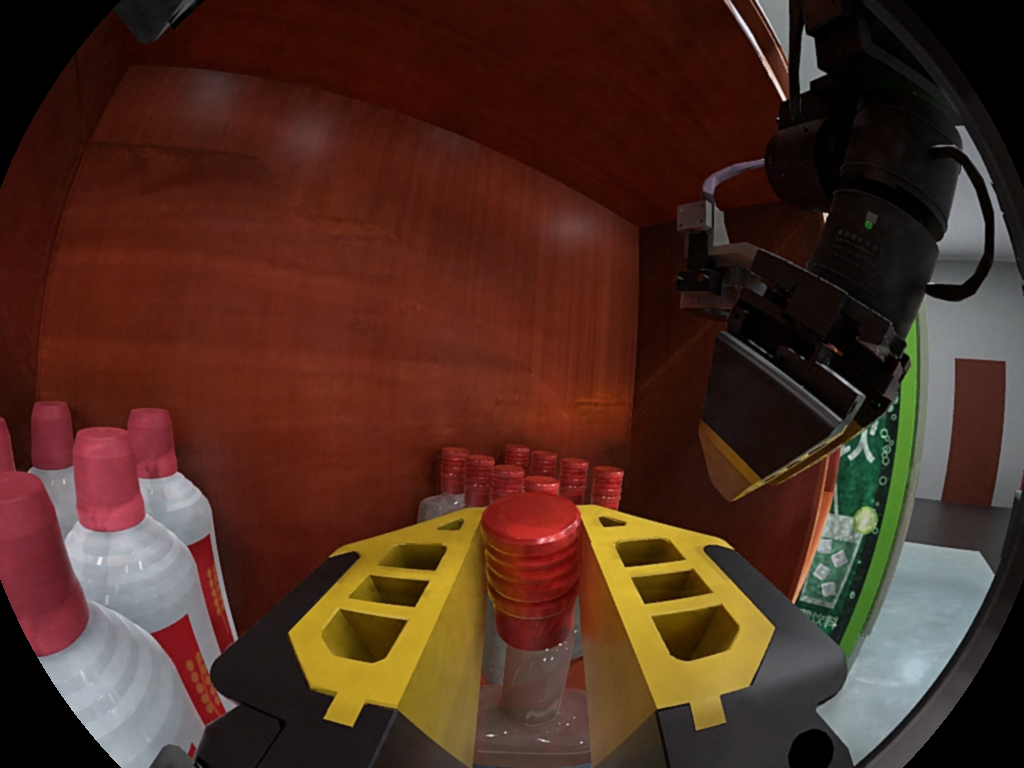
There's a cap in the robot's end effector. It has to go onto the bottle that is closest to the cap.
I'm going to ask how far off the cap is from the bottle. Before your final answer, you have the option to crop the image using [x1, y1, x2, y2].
[390, 440, 650, 700]
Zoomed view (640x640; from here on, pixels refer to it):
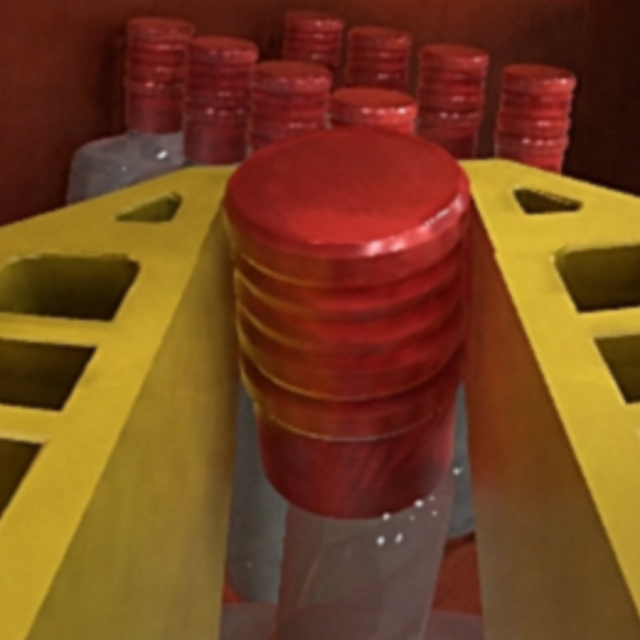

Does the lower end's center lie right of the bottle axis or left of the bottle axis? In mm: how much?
2.2 mm left

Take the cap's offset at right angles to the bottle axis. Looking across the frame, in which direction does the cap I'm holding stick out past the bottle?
To the left.

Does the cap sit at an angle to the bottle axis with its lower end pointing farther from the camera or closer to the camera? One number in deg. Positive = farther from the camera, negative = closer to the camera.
12

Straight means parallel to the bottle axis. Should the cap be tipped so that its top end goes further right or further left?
right

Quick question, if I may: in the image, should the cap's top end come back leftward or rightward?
It should come back 6° rightward.
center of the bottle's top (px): (373, 477)
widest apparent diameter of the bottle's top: 166 px
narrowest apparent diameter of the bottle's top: 95 px
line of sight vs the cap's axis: 43°
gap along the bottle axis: 3.6 mm
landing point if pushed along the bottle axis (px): (353, 477)
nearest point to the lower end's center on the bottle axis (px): (377, 453)
